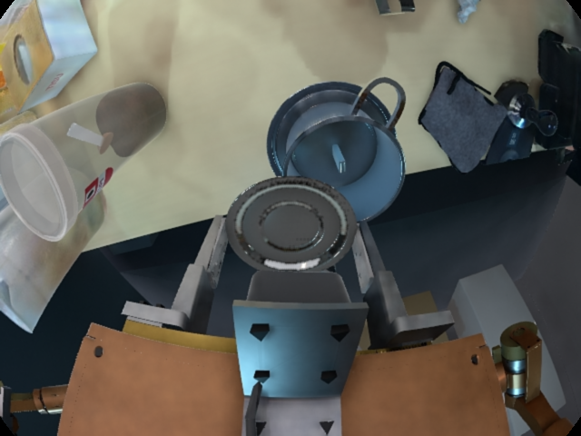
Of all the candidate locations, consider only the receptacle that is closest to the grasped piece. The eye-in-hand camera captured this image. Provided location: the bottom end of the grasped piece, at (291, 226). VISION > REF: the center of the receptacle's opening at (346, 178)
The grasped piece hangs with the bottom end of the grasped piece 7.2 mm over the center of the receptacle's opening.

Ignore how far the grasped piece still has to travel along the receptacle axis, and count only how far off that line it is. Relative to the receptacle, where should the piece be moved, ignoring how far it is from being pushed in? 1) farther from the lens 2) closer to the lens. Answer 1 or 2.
2

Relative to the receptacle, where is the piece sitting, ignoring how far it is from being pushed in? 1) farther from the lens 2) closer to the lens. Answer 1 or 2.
1

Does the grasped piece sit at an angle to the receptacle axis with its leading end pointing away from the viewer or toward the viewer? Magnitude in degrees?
0 deg
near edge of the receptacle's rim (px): (340, 120)
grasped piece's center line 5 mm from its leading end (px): (291, 232)
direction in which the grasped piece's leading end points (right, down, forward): [0.01, -0.61, 0.79]
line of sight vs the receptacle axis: 31 deg
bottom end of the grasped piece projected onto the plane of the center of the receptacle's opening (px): (291, 219)
